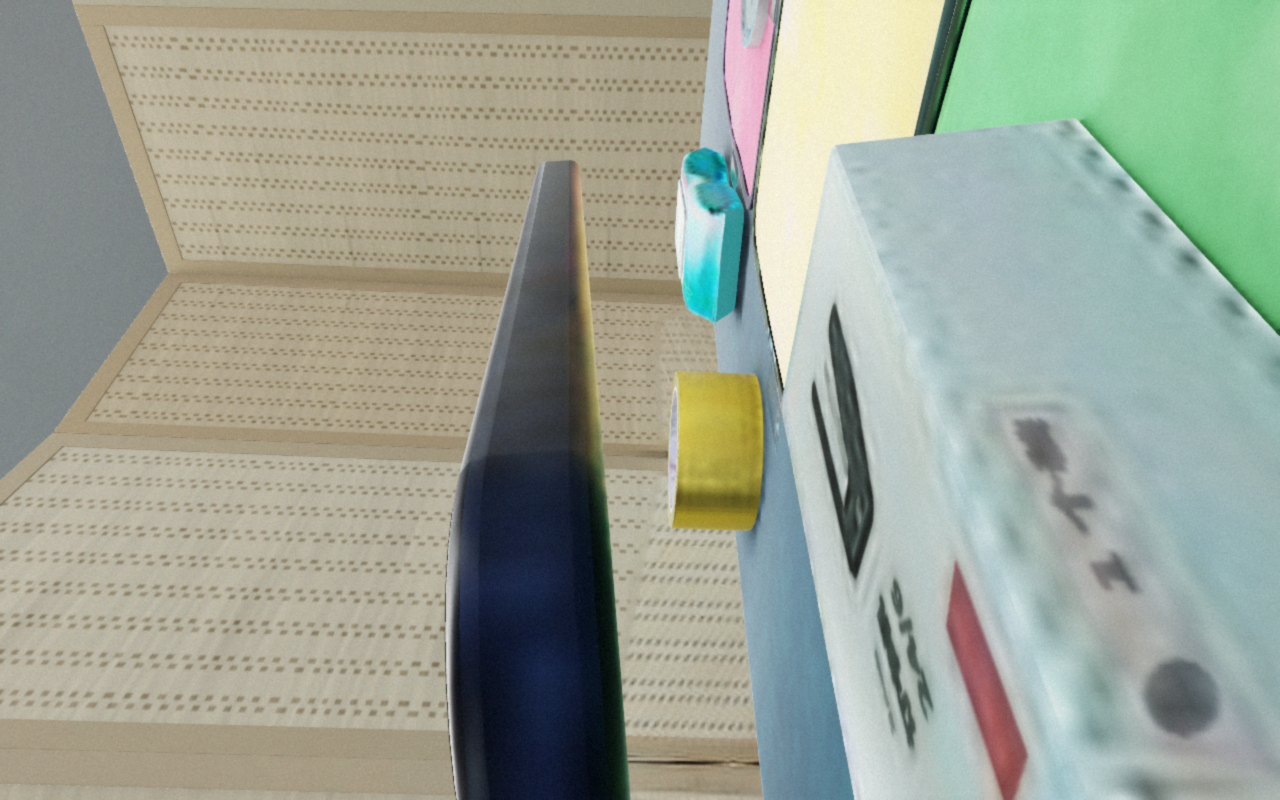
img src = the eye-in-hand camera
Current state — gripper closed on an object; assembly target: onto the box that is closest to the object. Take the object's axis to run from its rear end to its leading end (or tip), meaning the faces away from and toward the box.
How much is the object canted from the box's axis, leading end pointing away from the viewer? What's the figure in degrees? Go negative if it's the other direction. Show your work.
If it were straight, the object would be seen about 91° from end-on
It's seen about 90° from end-on
Its rear end leans 91 - 90 = 1° toward the viewer, so its leading end points away from the viewer
So: 1
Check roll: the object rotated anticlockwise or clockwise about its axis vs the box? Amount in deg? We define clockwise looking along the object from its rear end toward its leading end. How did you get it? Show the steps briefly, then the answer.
Across its leading end, its midline runs from x=584, y=224 to x=622, y=713
Matched to the box, that would run from x=587, y=258 to x=618, y=657
So it's rolled about 17° anticlockwise
So: anticlockwise, 17 deg
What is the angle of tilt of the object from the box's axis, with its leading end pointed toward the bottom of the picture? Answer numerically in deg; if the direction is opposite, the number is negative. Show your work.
Leading end at x=605, y=497
10 mm back along its center line: x=540, y=503
If it were straight, that would be at x=540, y=495
The difference has a component of 7.8 px toward the bottom of the picture
At about 6.62 px/mm, that's 7.8 / 6.62 = 1.2 mm
Its rear end leans asin(1.2 / 10) = 7° that way, so its leading end points toward the top of the picture
So: -7
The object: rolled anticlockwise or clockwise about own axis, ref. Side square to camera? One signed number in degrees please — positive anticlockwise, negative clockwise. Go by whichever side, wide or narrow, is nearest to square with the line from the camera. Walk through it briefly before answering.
Across its leading end, its midline runs from x=584, y=224 to x=622, y=713
Square to the camera, that would run from x=584, y=231 to x=628, y=781
So it's rolled about 28° clockwise
So: -28
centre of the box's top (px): x=858, y=508
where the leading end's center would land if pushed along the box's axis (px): x=857, y=506
